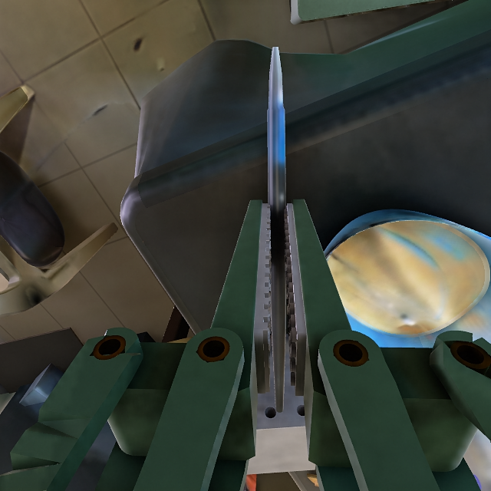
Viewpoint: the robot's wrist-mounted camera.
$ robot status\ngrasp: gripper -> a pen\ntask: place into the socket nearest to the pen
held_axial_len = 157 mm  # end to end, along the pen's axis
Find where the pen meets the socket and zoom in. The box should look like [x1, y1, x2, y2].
[240, 370, 340, 470]
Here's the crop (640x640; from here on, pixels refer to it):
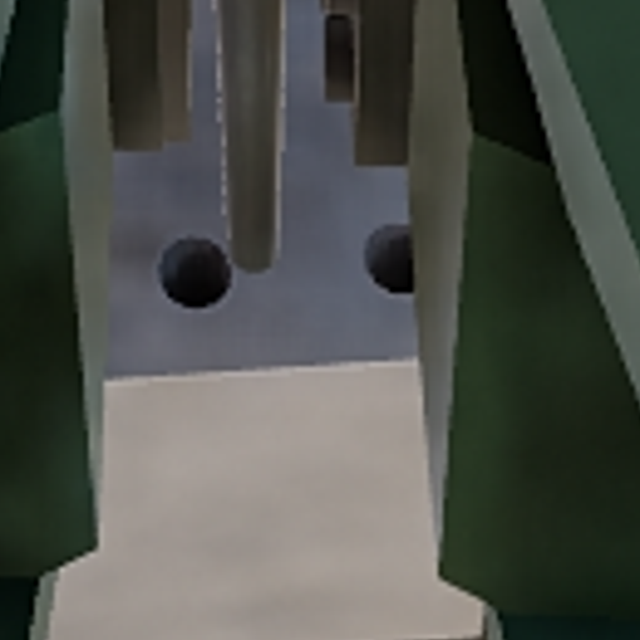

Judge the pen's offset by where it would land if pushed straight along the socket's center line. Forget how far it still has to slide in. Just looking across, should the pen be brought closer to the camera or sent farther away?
farther away

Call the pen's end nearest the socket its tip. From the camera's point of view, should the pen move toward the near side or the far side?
Toward the far side.

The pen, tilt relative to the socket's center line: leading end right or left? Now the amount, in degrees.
1.4 degrees right

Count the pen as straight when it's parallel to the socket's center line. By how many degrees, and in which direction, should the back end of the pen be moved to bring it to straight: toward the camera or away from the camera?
10.8°, toward the camera

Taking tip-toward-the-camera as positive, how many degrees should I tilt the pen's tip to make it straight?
-10.8 degrees

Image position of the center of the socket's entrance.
(195, 272)

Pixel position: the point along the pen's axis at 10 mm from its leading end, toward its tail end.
(251, 161)

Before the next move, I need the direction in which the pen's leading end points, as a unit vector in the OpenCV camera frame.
[0.05, 0.93, 0.36]

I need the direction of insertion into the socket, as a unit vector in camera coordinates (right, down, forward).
[0.04, 0.85, 0.53]

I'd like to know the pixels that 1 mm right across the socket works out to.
12.6

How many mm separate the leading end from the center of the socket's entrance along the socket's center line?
5.6 mm

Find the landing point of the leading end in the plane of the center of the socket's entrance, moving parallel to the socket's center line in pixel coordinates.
(251, 302)
